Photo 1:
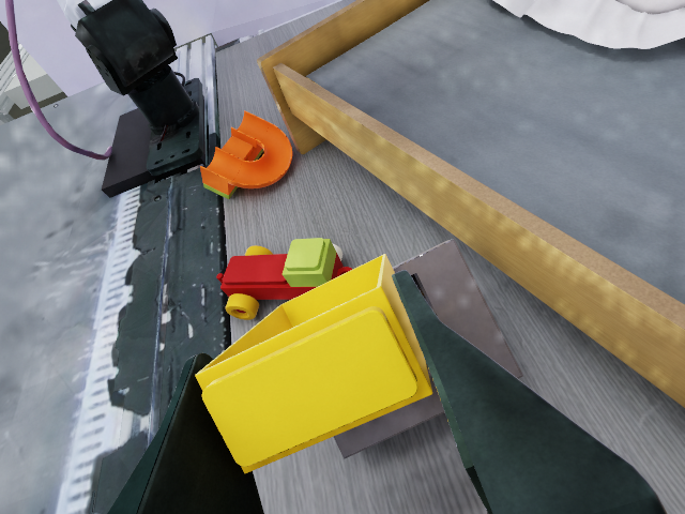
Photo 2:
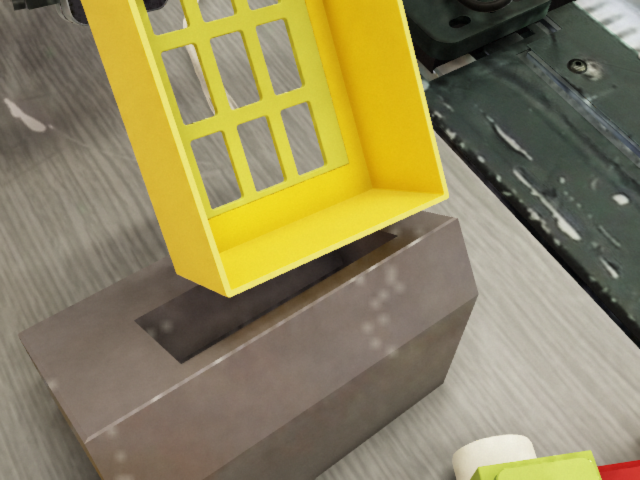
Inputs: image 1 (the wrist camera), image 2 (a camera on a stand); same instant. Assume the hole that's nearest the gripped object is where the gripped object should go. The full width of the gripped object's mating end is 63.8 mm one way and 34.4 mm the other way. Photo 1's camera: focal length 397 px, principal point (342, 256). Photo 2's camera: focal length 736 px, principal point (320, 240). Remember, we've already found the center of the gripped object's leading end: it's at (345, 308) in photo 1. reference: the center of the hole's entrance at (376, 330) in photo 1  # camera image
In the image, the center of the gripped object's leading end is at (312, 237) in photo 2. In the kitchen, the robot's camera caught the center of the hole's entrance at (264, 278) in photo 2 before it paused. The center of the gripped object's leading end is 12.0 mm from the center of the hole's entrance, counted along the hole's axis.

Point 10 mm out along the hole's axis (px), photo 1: (377, 333)
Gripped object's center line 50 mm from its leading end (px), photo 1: (331, 336)
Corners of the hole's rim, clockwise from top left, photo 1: (307, 325), (416, 272), (447, 335), (337, 387)
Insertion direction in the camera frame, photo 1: [0.07, 0.01, 1.00]
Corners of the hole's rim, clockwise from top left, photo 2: (132, 321), (325, 215), (399, 235), (181, 364)
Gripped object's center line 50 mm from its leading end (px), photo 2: (253, 38)
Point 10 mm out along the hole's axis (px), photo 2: (251, 246)
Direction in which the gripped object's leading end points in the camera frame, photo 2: [0.27, 0.93, 0.26]
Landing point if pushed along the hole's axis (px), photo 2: (327, 278)
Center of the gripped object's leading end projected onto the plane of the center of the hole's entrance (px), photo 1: (347, 306)

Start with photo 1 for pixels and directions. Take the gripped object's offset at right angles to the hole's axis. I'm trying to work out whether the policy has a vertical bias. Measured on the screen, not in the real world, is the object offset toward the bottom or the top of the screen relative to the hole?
Top

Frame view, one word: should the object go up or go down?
down

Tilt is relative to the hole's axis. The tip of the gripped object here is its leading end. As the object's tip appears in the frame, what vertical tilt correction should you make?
Tip tilted down

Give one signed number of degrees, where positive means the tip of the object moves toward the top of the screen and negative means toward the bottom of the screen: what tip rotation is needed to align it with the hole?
-6
